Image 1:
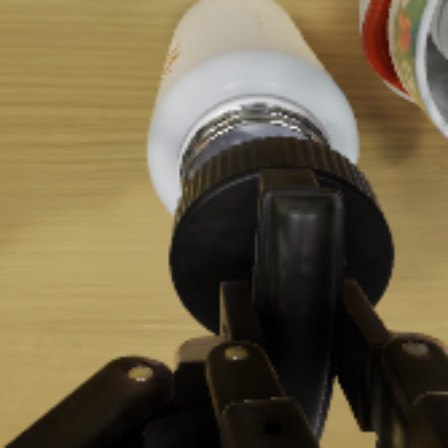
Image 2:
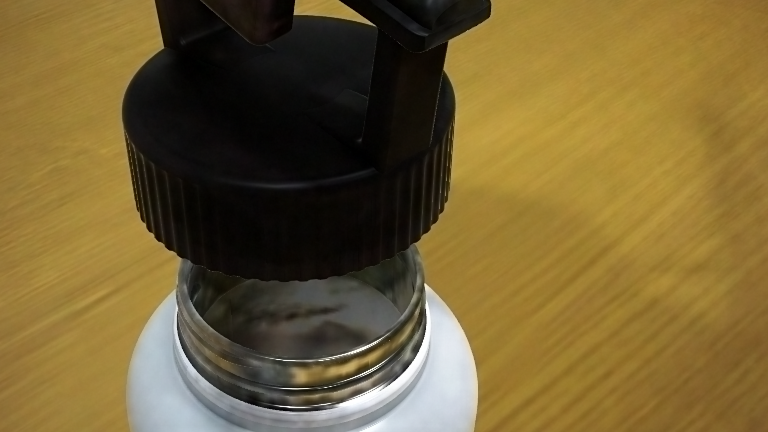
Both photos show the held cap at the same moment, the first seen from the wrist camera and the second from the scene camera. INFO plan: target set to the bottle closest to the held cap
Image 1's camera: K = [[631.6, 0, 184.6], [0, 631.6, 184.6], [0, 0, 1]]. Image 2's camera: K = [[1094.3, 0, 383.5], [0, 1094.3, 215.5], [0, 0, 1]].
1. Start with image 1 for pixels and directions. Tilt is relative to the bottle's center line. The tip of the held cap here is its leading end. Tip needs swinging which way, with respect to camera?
Away from the camera.
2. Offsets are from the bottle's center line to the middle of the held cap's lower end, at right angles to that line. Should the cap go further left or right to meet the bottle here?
left
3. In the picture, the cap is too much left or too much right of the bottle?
Too much right
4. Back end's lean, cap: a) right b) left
b
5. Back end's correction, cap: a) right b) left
a
